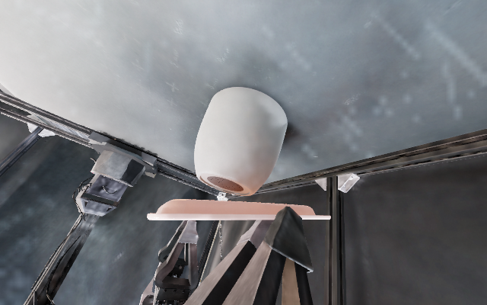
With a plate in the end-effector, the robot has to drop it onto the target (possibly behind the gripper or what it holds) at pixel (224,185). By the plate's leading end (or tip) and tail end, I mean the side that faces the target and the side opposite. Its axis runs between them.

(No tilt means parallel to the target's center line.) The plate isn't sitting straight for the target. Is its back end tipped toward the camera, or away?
Away

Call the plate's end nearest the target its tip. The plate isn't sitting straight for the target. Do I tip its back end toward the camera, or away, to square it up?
Toward

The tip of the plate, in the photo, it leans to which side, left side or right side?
left
